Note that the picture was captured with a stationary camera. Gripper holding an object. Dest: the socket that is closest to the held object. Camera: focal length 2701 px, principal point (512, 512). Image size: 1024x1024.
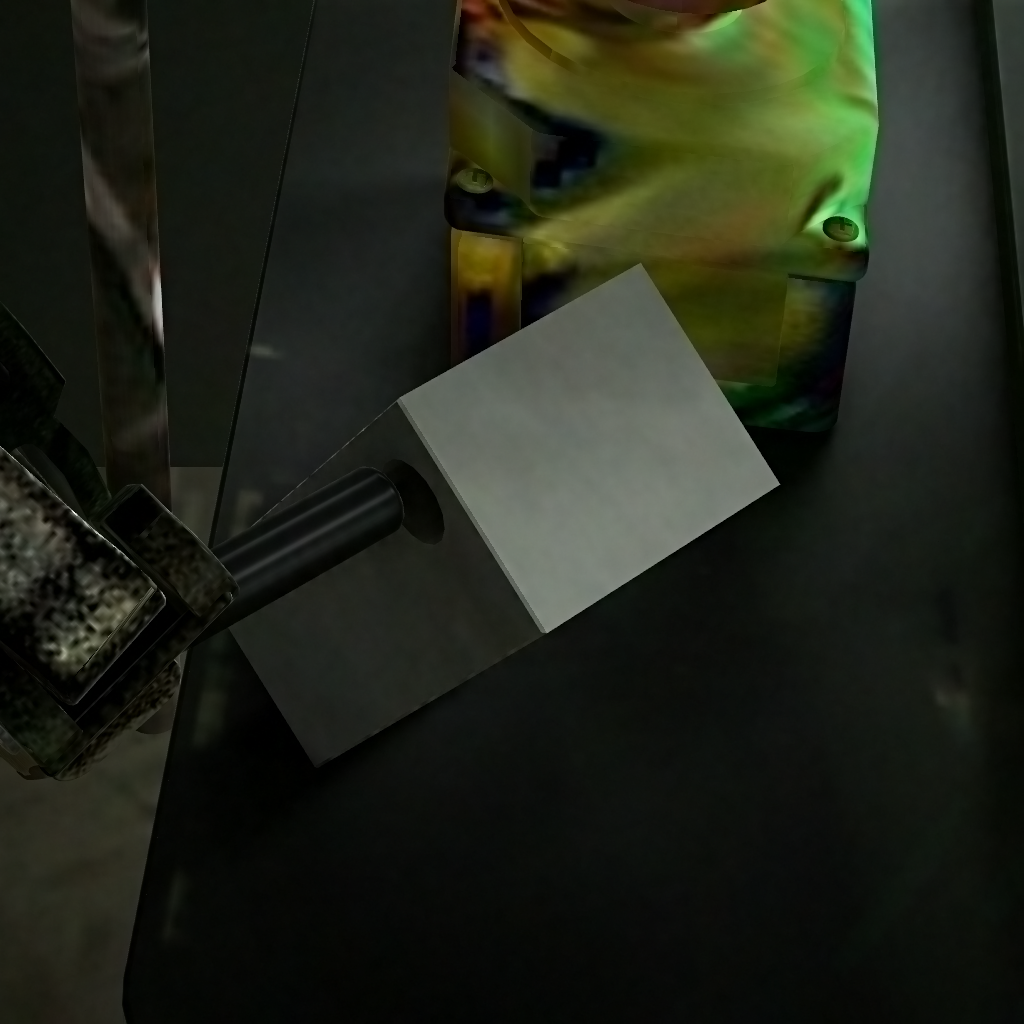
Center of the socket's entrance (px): (412, 501)
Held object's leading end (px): (385, 495)
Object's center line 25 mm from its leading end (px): (251, 570)
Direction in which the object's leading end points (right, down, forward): [0.74, -0.43, 0.52]
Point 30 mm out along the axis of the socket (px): (251, 596)
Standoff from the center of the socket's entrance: 3.9 mm
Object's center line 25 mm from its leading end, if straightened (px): (250, 574)
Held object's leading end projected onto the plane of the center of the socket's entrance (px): (405, 483)
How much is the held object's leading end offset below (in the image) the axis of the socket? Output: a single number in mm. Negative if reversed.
-2.8
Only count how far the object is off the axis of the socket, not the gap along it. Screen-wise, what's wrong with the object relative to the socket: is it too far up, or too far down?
It's too far up on the screen.
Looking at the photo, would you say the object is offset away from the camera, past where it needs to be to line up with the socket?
No
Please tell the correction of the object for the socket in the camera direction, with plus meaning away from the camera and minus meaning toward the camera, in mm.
+1.0 mm
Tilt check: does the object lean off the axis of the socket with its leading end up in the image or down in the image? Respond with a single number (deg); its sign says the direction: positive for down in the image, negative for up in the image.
+1
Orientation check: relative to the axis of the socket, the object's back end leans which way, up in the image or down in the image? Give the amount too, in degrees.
Up, 1°
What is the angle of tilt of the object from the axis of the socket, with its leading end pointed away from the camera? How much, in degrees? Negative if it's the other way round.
+2
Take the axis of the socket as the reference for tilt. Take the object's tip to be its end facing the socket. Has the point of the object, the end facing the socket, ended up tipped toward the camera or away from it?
Away from it
